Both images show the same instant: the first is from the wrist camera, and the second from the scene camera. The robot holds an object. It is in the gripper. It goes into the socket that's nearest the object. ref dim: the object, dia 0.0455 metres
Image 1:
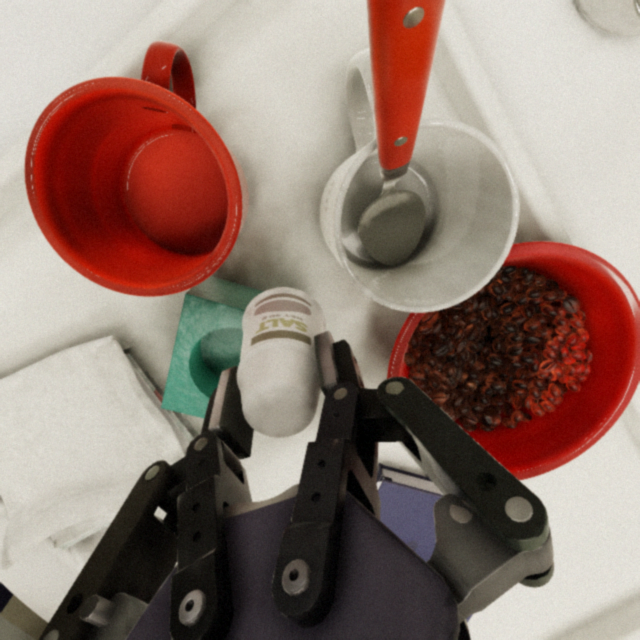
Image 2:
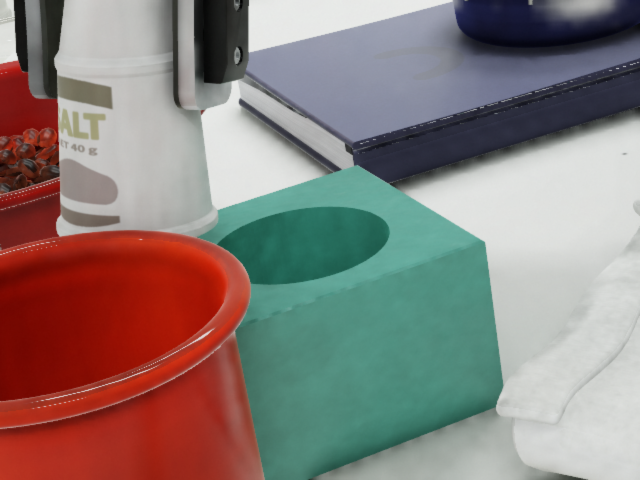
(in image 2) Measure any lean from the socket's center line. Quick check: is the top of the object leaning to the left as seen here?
No.
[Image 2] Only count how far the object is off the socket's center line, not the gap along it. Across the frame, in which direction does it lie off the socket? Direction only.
left
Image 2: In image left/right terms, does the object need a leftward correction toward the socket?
No
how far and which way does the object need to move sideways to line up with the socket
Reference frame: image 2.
44 mm right
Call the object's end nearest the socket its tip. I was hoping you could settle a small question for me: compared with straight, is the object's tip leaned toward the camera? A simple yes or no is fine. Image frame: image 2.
Yes
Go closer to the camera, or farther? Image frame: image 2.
Closer.
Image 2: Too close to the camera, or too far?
Too far.
